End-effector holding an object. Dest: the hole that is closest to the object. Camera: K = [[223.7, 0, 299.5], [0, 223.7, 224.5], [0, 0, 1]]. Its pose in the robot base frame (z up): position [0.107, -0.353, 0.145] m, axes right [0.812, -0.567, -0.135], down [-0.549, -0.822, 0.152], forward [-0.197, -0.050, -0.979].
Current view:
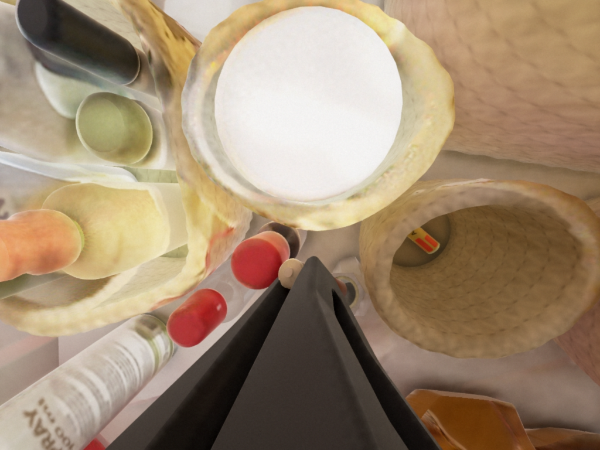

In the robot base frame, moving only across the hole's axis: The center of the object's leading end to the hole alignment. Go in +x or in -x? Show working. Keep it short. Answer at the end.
Move down in the image ≈ 0.7 mm, along [-0.67, -0.62, 0.41]
Move away from the camera ≈ 1.7 mm, along [-0.74, 0.51, -0.44]
x: 0.7 × -0.67 + 1.7 × -0.74 = -1.7 mm
Final answer: -x
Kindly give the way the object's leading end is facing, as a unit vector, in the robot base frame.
[0.05, -0.62, -0.78]
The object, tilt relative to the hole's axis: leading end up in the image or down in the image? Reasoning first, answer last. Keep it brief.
Leading end at (337, 290)
30 mm back along its center line: (308, 279)
If it were straight, that would be at (308, 282)
The difference has a component of 2.5 px up in the image
At about 2.66 px/mm, that's 2.5 / 2.66 = 0.9 mm
Its back end leans asin(0.9 / 30) = 2° that way, so its leading end points down in the image
Final answer: down
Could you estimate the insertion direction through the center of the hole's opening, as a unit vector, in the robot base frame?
[0.07, -0.60, -0.80]
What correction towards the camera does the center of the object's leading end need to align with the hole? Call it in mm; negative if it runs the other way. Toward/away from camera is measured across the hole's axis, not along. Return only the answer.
-1.7
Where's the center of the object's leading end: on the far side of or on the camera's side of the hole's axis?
camera's side
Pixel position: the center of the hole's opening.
(342, 293)
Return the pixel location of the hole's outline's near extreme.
(355, 296)
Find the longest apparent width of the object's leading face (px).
21 px
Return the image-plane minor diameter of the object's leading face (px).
19 px
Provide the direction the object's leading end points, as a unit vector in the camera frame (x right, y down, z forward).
[0.50, 0.37, 0.78]
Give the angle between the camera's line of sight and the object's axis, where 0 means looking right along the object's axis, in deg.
23°
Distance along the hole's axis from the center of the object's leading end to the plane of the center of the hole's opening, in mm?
11.7 mm
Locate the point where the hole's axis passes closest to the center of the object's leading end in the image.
(333, 290)
